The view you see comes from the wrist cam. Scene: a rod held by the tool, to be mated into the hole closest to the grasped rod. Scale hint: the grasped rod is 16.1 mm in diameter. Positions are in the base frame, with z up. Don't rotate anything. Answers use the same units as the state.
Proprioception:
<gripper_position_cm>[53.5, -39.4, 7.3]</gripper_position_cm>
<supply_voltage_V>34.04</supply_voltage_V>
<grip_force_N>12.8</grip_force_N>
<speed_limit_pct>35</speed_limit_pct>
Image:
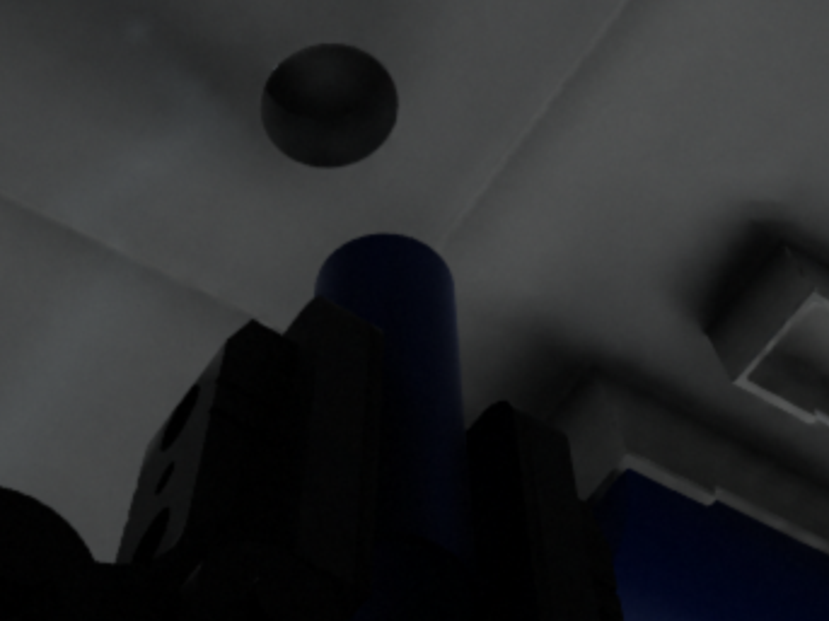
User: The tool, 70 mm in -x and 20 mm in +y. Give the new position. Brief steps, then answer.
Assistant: Now at [53.5, -39.4, 7.3]
Move by [-7.0, 2.0, 0.0]
x: 53.5 - 7.0 = 46.5
y: -39.4 + 2.0 = -37.4
z: 7.3 + 0.0 = 7.3
Answer: [46.5, -37.4, 7.3]

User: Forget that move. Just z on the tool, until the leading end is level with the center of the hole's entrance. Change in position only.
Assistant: [0.0, 0.0, -2.1]

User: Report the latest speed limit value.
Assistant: 35%
